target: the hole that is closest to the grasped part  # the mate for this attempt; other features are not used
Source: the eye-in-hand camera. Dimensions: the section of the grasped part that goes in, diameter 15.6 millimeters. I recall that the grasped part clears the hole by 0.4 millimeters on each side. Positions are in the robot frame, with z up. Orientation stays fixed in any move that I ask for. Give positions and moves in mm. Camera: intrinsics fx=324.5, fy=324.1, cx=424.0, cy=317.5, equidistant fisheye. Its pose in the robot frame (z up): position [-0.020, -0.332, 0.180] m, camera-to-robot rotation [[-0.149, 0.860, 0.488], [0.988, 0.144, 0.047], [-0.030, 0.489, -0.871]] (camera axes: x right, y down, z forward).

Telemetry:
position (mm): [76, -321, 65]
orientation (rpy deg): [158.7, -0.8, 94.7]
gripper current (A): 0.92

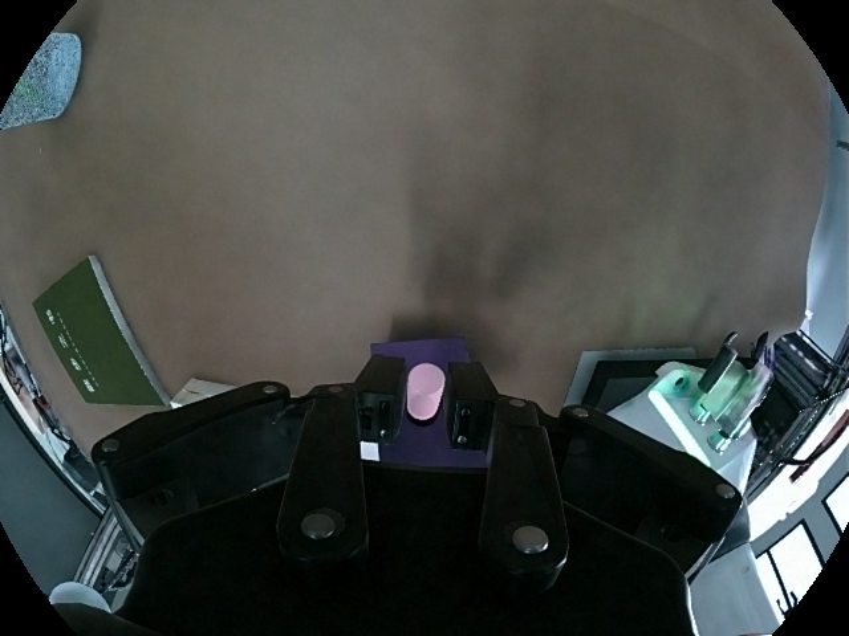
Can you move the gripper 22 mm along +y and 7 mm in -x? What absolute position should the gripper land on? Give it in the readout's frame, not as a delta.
[69, -299, 65]

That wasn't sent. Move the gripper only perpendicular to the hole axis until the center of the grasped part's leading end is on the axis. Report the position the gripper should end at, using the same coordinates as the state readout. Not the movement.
[77, -321, 67]
